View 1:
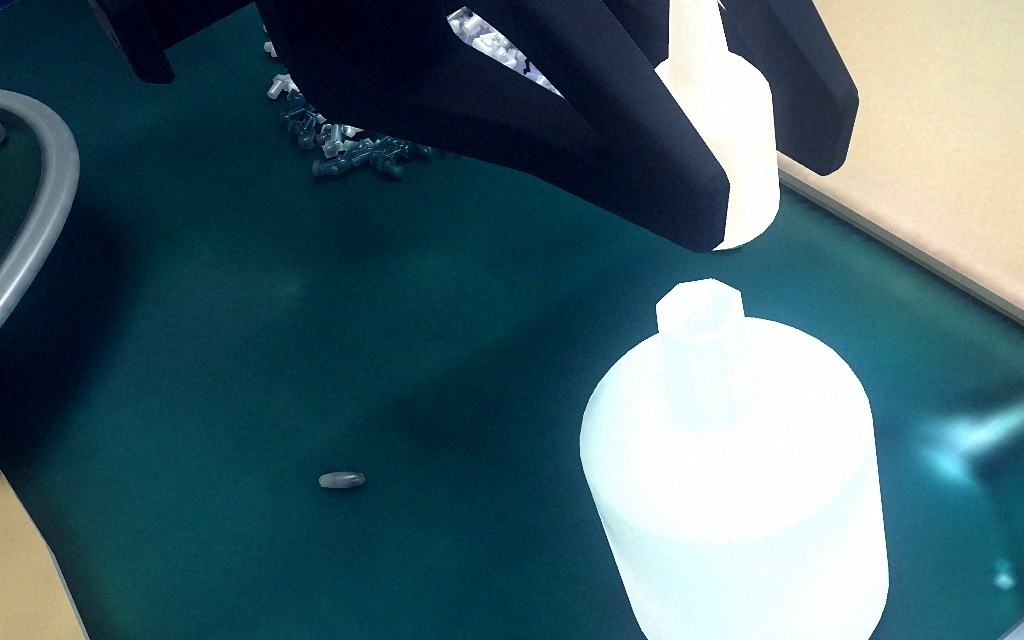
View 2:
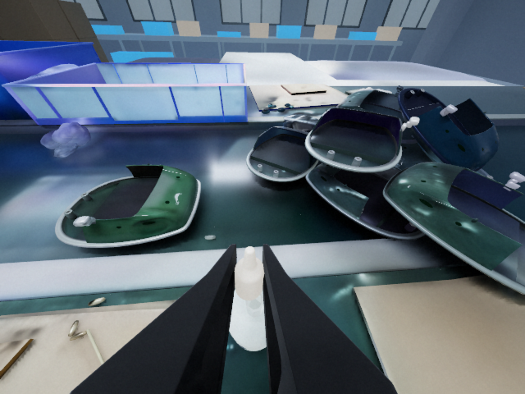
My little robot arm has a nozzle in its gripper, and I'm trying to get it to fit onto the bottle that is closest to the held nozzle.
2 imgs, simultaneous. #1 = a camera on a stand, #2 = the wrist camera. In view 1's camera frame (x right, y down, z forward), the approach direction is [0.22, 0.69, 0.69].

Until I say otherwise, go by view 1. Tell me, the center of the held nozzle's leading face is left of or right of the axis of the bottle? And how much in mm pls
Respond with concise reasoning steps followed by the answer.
Lower end at (713, 200), bottle at (699, 310)
Gap along the axis ≈ 20.9 mm
Pushed straight on, it lands at (730, 311)
Its miss has a component of 30.3 px right
Scale that way ≈ 7.09 px/mm
Offset = 30.3 / 7.09 = 4.3 mm
So: Right, 4.3 mm
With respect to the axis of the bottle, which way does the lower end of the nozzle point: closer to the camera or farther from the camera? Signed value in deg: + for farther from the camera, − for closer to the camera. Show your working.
Lower end at (713, 200)
30 mm back along its center line: (703, 23)
If it were straight, that would be at (682, 5)
The difference has a component of 19.0 px closer to the camera
At about 4.79 px/mm, that's 19.0 / 4.79 = 4.0 mm
Its tail end leans asin(4.0 / 30) = 8° that way, so its lower end points farther from the camera
So: 8
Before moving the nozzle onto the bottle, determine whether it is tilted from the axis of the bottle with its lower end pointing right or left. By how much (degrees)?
Left, 4 deg
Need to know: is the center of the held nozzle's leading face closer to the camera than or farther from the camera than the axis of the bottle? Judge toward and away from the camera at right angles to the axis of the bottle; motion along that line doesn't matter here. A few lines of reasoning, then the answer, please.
View 1: lower end at (713, 200), bottle at (699, 310)
View 2: lower end at (249, 285), bottle at (254, 301)
Let g be the gap along the axis, d the offset away from view 1's camera, and s the offset to the right in view 1
s ≈ 4.3 mm
In view 1 it looks 13.9 mm out along the axis: 0.71 g + 0.71 d - 0.01 s = 13.9
In view 2 it looks 8.3 mm out along the axis: 0.24 g - 0.79 d + 0.56 s = 8.3
Solving: g = 20.8 mm, d = -1.1 mm
So: Closer
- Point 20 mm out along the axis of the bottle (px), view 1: (680, 205)
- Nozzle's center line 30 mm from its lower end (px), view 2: (248, 256)
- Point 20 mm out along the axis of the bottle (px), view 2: (254, 291)
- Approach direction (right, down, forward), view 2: [-0.02, 0.71, 0.71]
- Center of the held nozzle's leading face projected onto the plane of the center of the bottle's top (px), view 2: (250, 295)
